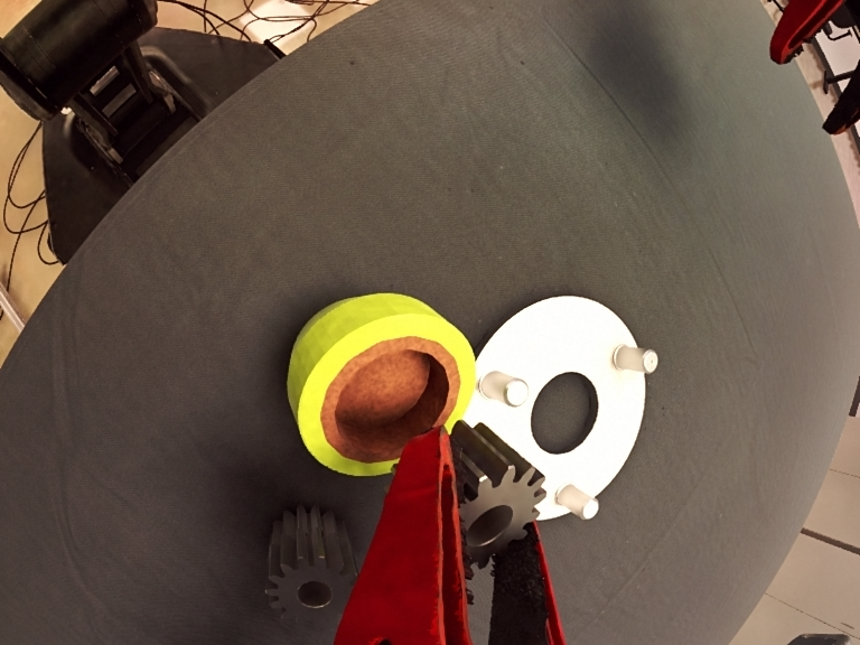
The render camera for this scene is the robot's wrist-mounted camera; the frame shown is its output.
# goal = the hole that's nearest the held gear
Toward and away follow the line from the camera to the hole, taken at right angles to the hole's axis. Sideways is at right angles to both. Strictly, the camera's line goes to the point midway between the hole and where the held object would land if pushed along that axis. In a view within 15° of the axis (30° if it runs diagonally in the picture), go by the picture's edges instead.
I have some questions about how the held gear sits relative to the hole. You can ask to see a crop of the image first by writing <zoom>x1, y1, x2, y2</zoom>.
<zoom>270, 280, 580, 590</zoom>
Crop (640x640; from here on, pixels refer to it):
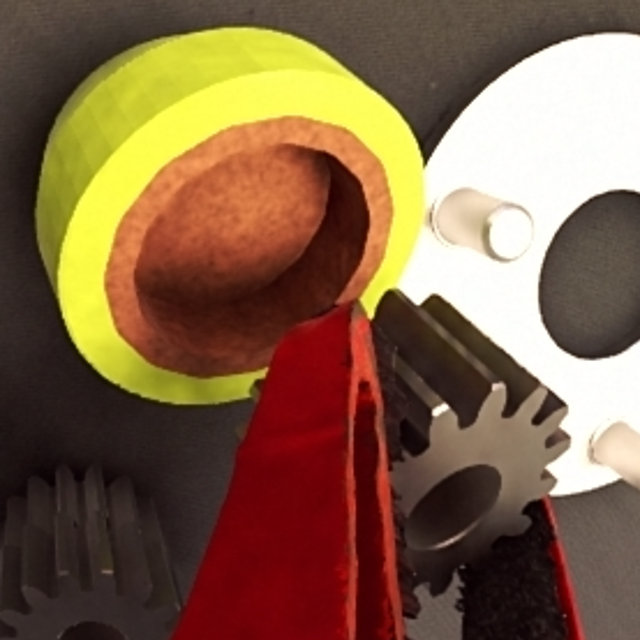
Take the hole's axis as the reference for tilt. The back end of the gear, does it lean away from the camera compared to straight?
No
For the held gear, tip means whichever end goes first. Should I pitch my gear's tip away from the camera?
No.
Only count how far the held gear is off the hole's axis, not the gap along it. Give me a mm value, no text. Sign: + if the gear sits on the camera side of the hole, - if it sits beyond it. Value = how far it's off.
-11.3
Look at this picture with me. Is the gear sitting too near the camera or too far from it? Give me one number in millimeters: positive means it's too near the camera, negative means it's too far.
-11.3 mm
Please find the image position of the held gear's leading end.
(361, 402)
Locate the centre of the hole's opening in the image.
(257, 258)
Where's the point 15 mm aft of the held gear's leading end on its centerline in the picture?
(413, 463)
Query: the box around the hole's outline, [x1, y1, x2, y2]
[134, 144, 368, 356]
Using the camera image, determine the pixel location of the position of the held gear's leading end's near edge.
(301, 324)
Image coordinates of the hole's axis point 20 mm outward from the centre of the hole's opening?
(311, 331)
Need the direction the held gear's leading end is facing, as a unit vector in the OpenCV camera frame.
[-0.47, -0.32, 0.83]
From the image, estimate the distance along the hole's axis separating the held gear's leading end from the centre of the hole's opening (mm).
28.1
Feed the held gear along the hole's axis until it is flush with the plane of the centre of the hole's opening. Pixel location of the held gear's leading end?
(282, 297)
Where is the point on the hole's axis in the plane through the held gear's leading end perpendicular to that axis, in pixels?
(337, 365)
